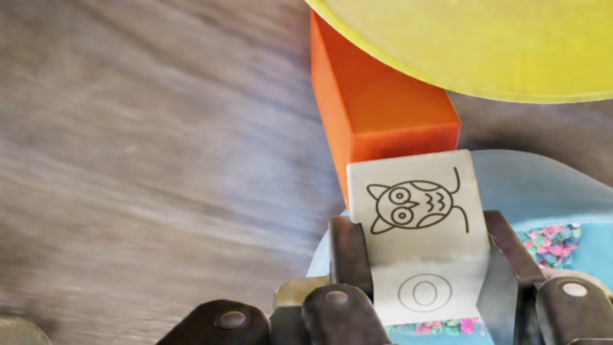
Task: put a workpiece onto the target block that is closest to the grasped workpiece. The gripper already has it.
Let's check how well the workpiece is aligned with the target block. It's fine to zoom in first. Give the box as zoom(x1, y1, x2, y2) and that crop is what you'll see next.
zoom(280, 20, 590, 330)
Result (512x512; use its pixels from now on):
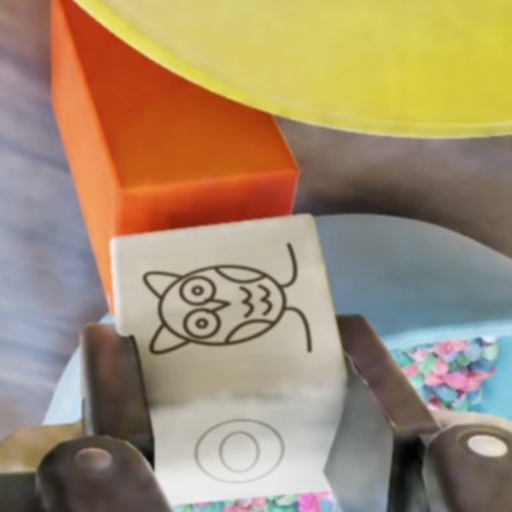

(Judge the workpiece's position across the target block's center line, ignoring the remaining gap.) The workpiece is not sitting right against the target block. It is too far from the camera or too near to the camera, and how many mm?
Too far from the camera, by 0.8 mm.

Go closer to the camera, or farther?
Closer.

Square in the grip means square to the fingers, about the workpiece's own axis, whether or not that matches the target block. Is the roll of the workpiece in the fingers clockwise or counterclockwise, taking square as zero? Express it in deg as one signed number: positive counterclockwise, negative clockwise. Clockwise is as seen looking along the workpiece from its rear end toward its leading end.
10

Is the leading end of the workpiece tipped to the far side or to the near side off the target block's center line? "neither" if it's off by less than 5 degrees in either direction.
neither

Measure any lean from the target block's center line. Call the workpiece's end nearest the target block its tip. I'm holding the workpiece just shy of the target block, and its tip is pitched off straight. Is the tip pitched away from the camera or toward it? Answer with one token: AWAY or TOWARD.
TOWARD

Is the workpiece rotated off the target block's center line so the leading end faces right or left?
right

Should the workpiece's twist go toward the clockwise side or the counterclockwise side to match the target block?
clockwise
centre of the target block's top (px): (202, 248)
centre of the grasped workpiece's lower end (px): (215, 283)
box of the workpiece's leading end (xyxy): [108, 209, 313, 346]
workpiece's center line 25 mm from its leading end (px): (235, 423)
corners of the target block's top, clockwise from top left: (116, 190), (302, 168), (277, 298), (110, 320)
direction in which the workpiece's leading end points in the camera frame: [-0.02, -0.78, 0.63]
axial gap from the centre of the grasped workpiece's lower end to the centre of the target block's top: 0.0071 m
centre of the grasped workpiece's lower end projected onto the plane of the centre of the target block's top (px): (203, 251)
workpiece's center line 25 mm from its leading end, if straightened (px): (263, 409)
